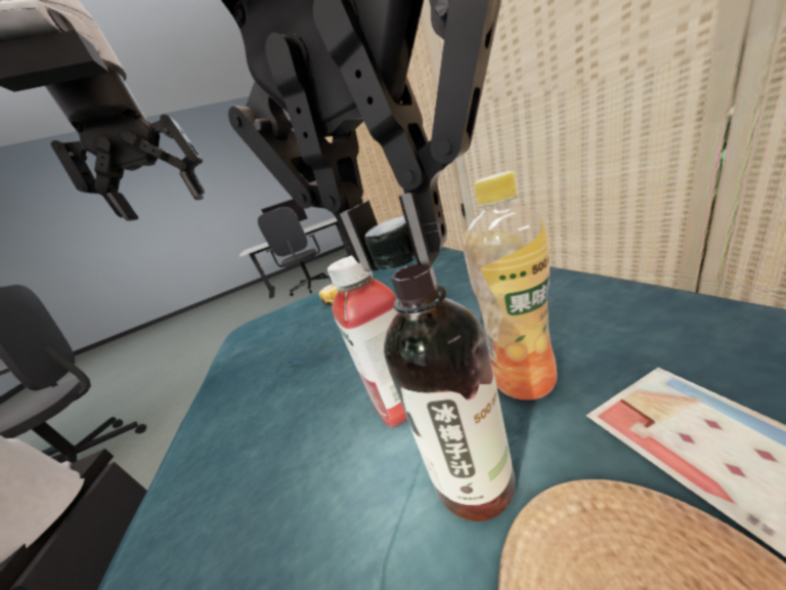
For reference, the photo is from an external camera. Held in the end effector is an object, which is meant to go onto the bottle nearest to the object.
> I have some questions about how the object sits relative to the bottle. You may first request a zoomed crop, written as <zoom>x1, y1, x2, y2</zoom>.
<zoom>340, 220, 450, 330</zoom>
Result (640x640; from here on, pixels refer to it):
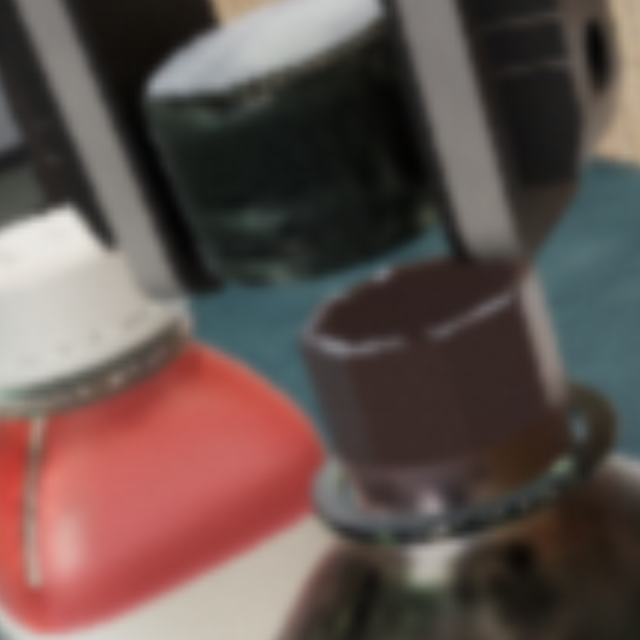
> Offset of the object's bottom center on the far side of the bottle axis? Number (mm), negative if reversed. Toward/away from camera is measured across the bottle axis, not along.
+7.2
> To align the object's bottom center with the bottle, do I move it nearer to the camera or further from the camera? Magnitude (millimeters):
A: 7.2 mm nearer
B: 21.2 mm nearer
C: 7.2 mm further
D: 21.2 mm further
A
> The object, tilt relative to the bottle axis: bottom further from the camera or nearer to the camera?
Further
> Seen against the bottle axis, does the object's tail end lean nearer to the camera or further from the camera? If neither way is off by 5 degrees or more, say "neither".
Nearer
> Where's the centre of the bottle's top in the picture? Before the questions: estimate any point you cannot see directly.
[414, 298]
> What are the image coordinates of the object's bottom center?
[344, 211]
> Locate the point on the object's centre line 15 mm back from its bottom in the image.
[291, 71]
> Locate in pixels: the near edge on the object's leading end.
[360, 268]
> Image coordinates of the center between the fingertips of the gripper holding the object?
[344, 183]
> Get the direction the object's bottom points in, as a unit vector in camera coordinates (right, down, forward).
[0.34, 0.81, 0.48]
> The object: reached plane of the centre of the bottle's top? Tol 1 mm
No
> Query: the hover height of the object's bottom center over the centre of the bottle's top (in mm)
8.3 mm
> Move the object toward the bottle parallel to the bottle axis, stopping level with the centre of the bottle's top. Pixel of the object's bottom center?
[367, 288]
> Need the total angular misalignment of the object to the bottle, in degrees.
7 degrees
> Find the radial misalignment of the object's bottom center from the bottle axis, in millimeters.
8.3 mm
